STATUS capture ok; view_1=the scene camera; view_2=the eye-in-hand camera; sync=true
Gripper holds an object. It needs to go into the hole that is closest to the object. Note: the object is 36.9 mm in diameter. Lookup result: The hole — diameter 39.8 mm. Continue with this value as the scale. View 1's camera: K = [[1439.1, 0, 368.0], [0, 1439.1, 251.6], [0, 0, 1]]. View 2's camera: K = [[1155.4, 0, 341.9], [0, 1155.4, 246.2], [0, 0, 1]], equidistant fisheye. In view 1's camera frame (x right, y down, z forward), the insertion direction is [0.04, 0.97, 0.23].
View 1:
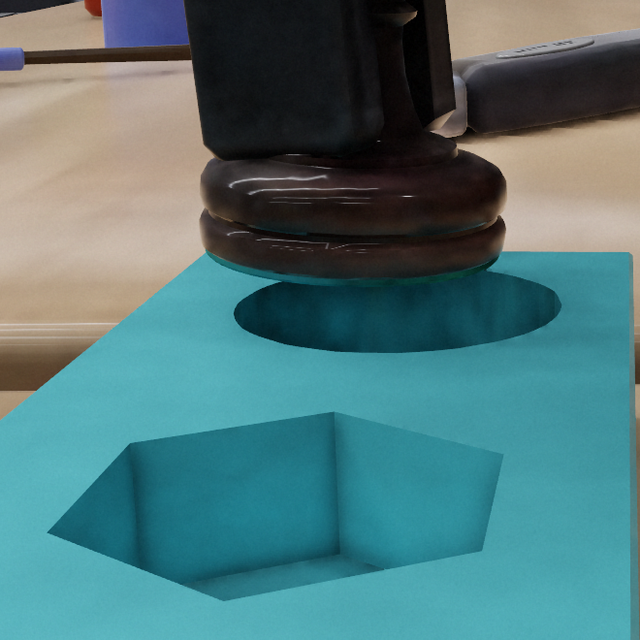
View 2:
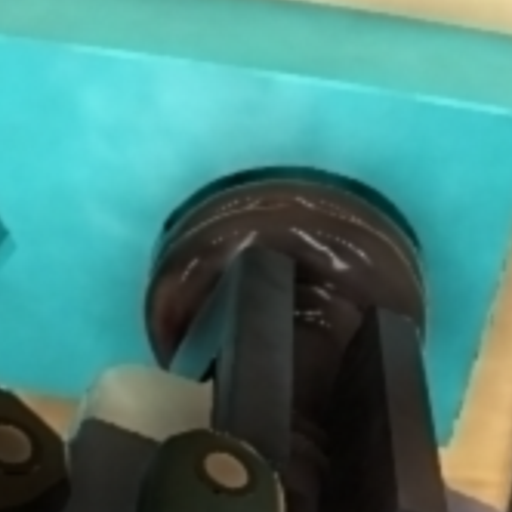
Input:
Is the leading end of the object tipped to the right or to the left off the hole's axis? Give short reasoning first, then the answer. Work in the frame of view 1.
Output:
Leading end at (352, 250)
10 mm back along its center line: (353, 169)
If it were straight, that would be at (349, 169)
The difference has a component of 4.7 px to the right
At about 8.38 px/mm, that's 4.7 / 8.38 = 0.6 mm
Its tail end leans asin(0.6 / 10) = 3° that way, so its leading end points to the left
=> left

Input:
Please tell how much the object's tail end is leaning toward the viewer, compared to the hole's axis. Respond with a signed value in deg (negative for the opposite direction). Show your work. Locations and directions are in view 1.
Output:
Leading end at (352, 250)
10 mm back along its center line: (353, 169)
If it were straight, that would be at (349, 169)
The difference has a component of 0.2 px toward the viewer
At about 1.43 px/mm, that's 0.2 / 1.43 = 0.1 mm
Its tail end leans asin(0.1 / 10) = 1° that way, so its leading end points away from the viewer
=> 1

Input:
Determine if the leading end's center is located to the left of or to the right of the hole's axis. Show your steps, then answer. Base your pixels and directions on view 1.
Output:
Leading end at (352, 250), hole at (396, 304)
Gap along the axis ≈ 6.8 mm
Pushed straight in, it lands at (354, 304)
Its miss has a component of 41.9 px to the left
Scale that way ≈ 8.21 px/mm
Offset = 41.9 / 8.21 = 5.1 mm
=> left

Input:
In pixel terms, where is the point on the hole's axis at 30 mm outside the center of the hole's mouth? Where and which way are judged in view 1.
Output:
(388, 57)

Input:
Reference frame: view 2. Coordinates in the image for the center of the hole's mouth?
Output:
(288, 286)

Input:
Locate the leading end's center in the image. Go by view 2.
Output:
(289, 286)

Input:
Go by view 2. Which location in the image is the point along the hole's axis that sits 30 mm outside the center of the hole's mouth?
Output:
(275, 438)

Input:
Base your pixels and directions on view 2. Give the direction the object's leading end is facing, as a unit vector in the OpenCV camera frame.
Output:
[0.03, -0.63, 0.78]

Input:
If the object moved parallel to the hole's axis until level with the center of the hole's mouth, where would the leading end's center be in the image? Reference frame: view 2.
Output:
(291, 256)
